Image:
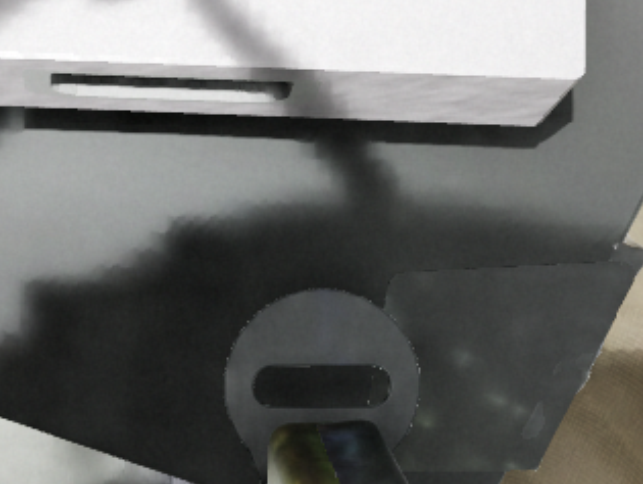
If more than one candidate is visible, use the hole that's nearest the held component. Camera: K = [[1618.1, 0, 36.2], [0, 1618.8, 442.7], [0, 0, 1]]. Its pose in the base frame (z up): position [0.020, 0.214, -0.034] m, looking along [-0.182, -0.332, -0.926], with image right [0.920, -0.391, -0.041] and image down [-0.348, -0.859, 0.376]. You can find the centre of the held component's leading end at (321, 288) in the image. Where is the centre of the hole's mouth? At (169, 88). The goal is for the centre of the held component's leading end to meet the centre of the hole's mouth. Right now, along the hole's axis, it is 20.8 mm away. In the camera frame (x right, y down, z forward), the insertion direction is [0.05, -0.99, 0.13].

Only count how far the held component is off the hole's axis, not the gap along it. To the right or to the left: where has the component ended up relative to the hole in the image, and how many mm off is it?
To the right, 17.1 mm
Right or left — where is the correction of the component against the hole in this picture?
Left
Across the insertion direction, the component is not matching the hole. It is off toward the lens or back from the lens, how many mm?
Back from the lens, 4.8 mm.
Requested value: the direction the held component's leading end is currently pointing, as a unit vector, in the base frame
[0.35, 0.86, -0.37]
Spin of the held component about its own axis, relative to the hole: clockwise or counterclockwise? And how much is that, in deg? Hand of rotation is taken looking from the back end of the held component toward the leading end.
Counterclockwise, 5 degrees
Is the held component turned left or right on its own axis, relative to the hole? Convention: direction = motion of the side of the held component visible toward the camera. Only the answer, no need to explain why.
Left
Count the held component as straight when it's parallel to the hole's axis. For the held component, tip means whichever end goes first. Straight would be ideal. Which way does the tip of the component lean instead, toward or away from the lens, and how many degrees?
Toward the lens, 8°
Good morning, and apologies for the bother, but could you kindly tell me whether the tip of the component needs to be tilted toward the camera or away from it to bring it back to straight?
Away
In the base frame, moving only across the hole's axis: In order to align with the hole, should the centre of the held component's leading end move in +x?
No
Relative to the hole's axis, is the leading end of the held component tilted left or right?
Left
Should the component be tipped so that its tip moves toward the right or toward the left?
Its tip should move toward the right.
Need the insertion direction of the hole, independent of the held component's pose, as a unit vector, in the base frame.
[0.37, 0.79, -0.49]
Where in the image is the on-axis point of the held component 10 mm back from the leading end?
(321, 379)
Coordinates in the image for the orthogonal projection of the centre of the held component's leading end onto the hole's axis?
(162, 274)
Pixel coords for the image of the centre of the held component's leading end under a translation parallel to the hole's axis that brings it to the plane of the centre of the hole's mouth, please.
(325, 104)
